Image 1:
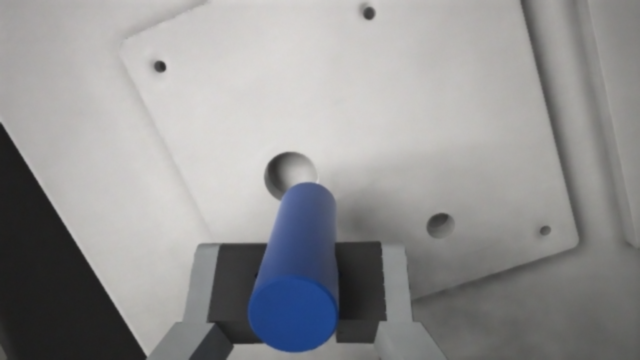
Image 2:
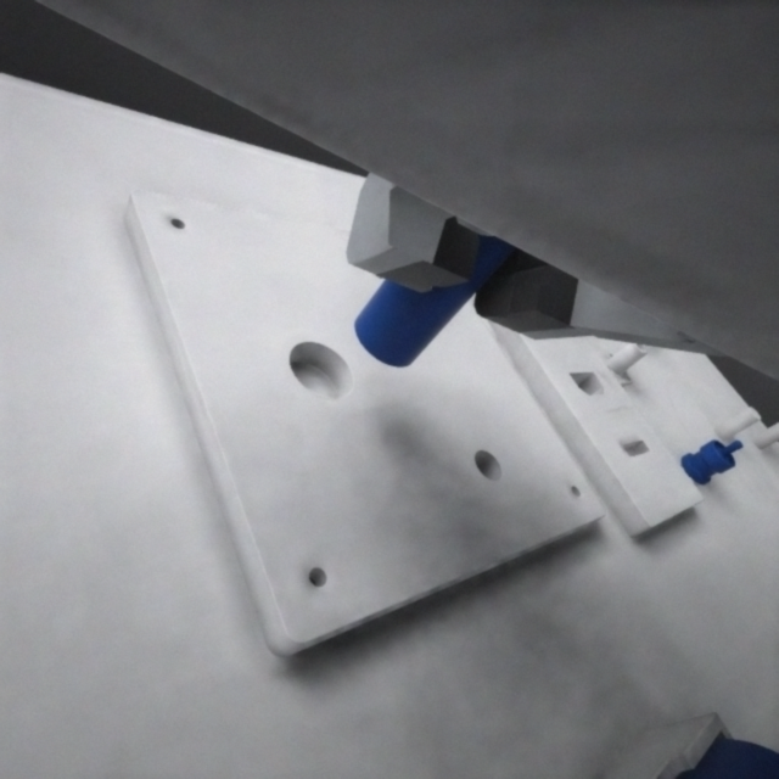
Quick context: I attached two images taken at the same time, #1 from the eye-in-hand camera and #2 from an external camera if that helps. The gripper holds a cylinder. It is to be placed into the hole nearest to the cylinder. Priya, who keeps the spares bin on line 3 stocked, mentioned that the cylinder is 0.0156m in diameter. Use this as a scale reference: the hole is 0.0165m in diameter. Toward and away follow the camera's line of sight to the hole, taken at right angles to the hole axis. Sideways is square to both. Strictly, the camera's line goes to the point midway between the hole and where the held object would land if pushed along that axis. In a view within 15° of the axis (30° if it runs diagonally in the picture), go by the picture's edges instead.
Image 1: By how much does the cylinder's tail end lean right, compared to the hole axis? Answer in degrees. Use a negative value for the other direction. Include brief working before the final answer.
Leading end at (308, 208)
30 mm back along its center line: (300, 262)
If it were straight, that would be at (301, 262)
The difference has a component of 0.3 px left
At about 4.76 px/mm, that's 0.3 / 4.76 = 0.1 mm
Its tail end leans asin(0.1 / 30) = 0° that way
So: 0
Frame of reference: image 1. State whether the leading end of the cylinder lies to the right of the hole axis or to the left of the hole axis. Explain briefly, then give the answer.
Leading end at (308, 208), hole at (291, 178)
Gap along the axis ≈ 16.9 mm
Pushed straight in, it lands at (311, 188)
Its miss has a component of 21.5 px right
Scale that way ≈ 3.24 px/mm
Offset = 21.5 / 3.24 = 6.6 mm
So: Right
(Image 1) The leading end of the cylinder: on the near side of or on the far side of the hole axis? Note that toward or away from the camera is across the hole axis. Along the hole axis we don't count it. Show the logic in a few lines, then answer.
Image 1: leading end at (308, 208), hole at (291, 178)
Image 2: leading end at (384, 340), hole at (322, 369)
Let g be the gap along the axis, d the offset away from image 1's camera, and s the offset to the right in image 1
s ≈ 6.6 mm
In image 1 it looks 6.7 mm out along the axis: 0.32 g + 0.94 d - 0.07 s = 6.7
In image 2 it looks 13.1 mm out along the axis: 0.76 g - 0.62 d + 0.19 s = 13.1
Solving: g = 17.1 mm, d = 1.8 mm
So: Far side
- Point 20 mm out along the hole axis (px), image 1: (284, 201)
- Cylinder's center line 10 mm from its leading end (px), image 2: (409, 309)
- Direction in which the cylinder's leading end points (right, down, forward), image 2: [-0.53, 0.59, 0.61]
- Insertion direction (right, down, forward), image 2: [-0.53, 0.59, 0.61]
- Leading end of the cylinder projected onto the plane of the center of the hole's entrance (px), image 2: (346, 386)
